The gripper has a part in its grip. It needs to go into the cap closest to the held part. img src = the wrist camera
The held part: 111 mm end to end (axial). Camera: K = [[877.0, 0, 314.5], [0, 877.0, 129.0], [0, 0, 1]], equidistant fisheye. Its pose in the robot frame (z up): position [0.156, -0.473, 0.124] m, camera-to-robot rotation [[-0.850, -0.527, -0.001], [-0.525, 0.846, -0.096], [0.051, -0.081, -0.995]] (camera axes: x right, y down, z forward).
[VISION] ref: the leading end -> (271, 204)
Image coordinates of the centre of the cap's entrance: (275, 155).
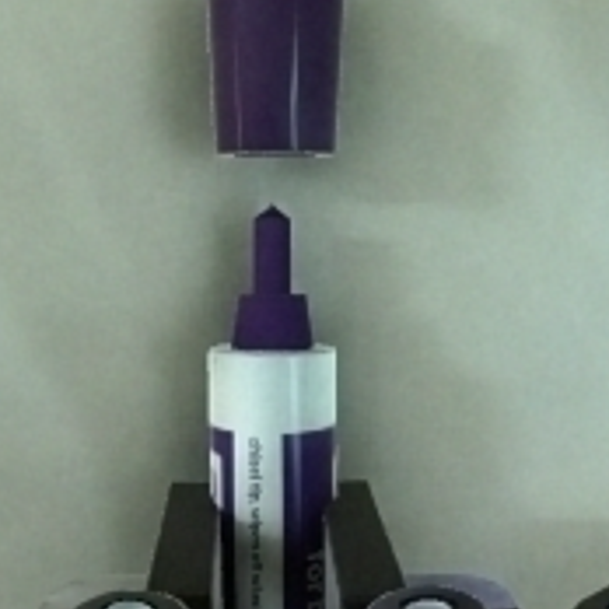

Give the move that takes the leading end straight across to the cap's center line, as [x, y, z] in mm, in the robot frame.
[-0.4, -0.2, 1.6]

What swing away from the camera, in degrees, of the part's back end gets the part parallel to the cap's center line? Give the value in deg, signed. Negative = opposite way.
4

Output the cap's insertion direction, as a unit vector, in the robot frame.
[0.53, -0.85, 0.01]
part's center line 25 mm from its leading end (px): (272, 391)
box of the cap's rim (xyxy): [232, 153, 318, 156]
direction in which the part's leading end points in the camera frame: [0.00, -0.99, 0.15]
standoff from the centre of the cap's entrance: 6.4 mm
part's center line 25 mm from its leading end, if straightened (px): (273, 389)
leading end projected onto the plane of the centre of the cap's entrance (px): (271, 155)
